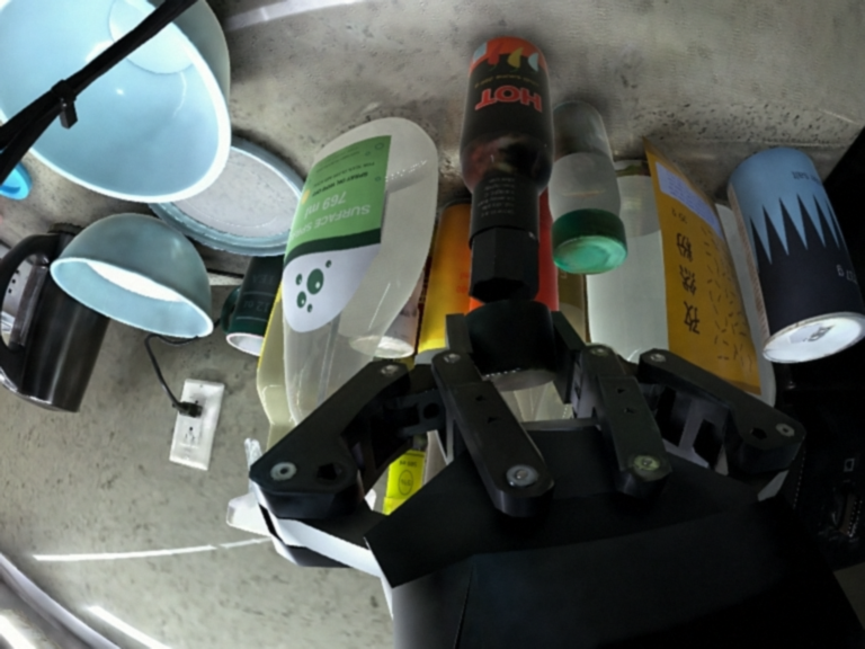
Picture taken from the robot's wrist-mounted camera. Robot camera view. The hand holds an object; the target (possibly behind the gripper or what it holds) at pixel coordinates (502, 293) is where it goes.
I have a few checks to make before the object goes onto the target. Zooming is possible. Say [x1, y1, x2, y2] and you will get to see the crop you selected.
[410, 230, 590, 410]
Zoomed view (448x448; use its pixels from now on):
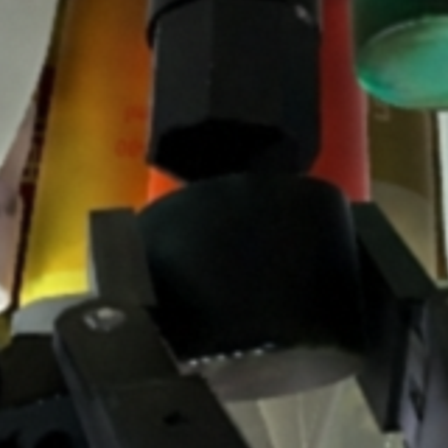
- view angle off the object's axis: 69°
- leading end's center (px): [240, 217]
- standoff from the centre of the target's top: 11.1 mm
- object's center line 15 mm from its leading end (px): [251, 310]
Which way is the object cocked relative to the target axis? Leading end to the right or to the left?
left
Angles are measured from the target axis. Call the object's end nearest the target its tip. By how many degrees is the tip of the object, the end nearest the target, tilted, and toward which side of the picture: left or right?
9° to the left
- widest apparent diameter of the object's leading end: 219 px
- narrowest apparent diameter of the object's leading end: 82 px
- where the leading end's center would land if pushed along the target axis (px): [242, 152]
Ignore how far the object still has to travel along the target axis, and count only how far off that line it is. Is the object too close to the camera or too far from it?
Too close
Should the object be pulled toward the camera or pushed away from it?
pushed
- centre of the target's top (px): [230, 157]
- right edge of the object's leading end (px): [349, 206]
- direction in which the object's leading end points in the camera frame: [-0.05, -0.93, 0.36]
